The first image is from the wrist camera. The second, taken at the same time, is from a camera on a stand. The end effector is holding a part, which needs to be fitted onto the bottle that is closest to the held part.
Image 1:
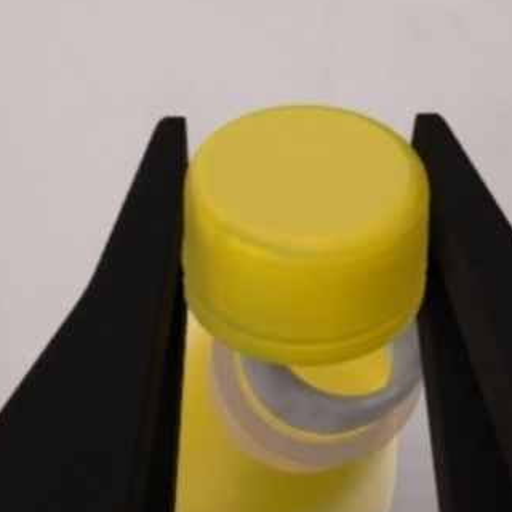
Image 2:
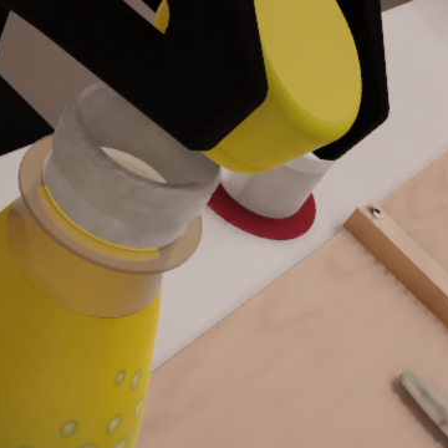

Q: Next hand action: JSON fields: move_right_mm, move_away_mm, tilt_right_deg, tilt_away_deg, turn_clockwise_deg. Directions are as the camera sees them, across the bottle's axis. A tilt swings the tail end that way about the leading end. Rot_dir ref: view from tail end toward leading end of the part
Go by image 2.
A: {"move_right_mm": -6.0, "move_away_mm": -5.9, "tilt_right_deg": -26, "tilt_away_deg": 12, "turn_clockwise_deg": 0}
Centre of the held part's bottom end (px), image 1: (303, 278)
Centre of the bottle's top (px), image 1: (345, 315)
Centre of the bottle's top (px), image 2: (150, 134)
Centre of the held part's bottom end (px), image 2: (223, 82)
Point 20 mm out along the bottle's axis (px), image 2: (202, 37)
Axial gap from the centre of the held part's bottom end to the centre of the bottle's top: 11.9 mm
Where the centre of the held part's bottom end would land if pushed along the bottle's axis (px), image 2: (192, 135)
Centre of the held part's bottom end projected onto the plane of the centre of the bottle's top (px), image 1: (285, 308)
